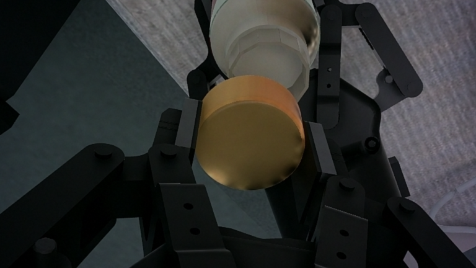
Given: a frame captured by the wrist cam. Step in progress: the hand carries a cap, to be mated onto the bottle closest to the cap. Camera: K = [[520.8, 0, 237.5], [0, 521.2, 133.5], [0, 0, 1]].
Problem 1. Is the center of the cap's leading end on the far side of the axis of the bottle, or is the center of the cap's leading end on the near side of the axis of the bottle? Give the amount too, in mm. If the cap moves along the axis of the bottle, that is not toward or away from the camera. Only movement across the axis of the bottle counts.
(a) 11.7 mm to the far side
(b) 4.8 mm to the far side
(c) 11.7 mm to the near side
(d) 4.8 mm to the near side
b
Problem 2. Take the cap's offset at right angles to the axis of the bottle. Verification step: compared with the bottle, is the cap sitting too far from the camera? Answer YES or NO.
YES
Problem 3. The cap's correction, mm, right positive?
9.3 mm
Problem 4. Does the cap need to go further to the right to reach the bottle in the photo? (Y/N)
Y
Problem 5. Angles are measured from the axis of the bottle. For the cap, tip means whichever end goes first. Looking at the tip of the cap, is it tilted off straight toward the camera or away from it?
Away
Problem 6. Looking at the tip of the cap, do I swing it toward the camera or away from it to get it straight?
Toward
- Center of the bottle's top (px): (269, 79)
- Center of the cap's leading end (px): (248, 122)
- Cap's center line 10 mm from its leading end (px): (249, 135)
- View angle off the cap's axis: 30°
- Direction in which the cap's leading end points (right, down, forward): [0.00, -0.53, 0.85]
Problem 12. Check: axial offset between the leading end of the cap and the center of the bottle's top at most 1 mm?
No
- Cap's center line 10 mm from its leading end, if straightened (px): (249, 136)
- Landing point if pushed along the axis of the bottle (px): (248, 90)
